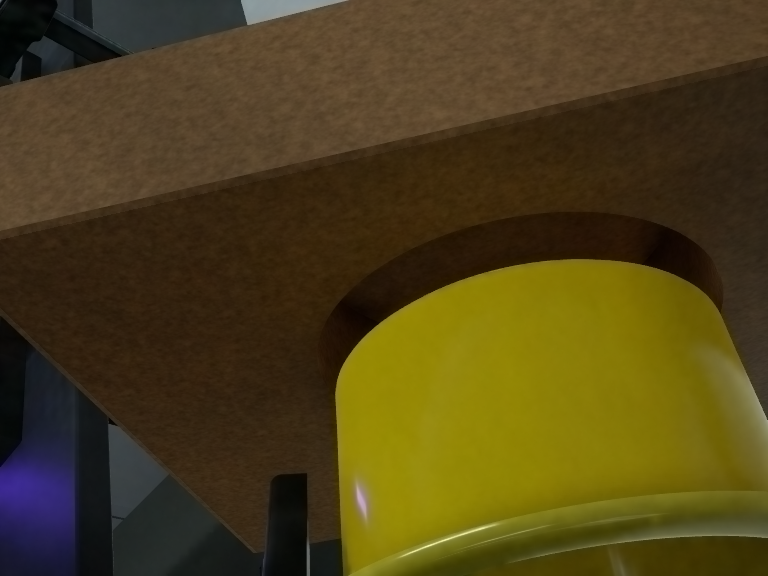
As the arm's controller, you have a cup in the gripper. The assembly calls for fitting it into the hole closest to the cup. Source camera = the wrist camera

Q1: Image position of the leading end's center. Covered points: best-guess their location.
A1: [524, 366]
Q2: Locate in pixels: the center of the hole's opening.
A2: [518, 344]
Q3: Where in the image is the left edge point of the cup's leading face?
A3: [346, 403]
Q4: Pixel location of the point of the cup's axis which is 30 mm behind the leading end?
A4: [560, 524]
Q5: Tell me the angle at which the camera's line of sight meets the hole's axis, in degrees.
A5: 59°
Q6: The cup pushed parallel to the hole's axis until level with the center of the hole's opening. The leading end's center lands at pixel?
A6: [517, 334]
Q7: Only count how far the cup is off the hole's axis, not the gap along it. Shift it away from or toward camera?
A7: Away
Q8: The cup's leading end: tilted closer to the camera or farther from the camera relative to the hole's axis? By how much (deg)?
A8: closer, 1°
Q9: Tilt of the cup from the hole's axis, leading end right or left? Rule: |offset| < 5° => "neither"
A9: neither
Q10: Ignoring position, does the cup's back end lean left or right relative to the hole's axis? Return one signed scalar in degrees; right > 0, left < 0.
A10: 0
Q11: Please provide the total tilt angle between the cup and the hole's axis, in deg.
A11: 1°
